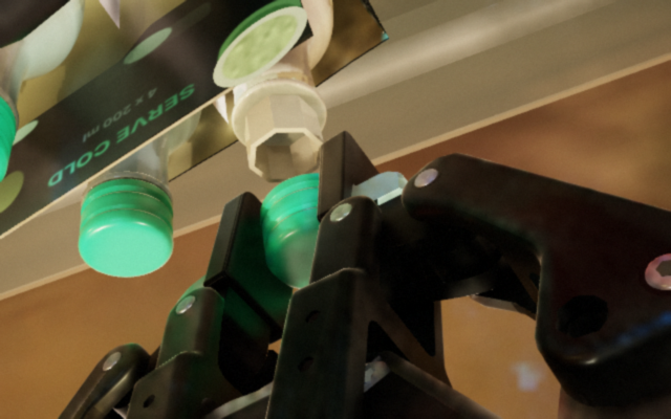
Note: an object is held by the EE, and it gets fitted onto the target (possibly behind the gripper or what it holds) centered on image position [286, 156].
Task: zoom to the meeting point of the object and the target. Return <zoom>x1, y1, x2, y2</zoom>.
<zoom>230, 80, 440, 290</zoom>
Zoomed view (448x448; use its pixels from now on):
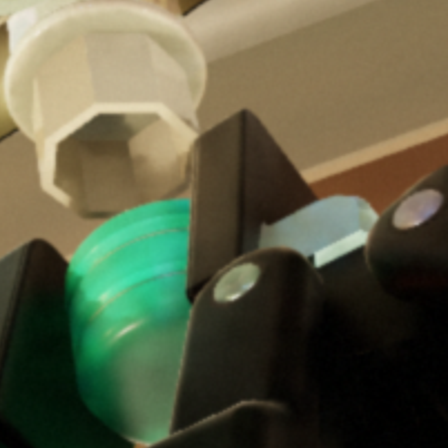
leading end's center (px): x=170, y=277
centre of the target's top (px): x=121, y=163
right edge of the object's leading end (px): x=275, y=256
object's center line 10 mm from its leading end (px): x=183, y=338
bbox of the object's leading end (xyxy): [63, 196, 275, 349]
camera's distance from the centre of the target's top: 16.9 cm
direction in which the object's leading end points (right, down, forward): [-0.17, -0.70, 0.69]
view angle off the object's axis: 46°
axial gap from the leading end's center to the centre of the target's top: 14.0 mm
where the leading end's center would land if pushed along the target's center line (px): x=153, y=195
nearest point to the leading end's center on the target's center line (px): x=137, y=245

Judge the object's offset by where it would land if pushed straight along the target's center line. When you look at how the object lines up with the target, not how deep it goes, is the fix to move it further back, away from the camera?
No

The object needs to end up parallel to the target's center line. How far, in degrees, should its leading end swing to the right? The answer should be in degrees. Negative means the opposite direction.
0

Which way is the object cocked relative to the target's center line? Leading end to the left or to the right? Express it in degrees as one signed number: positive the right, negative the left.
0
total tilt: 3°
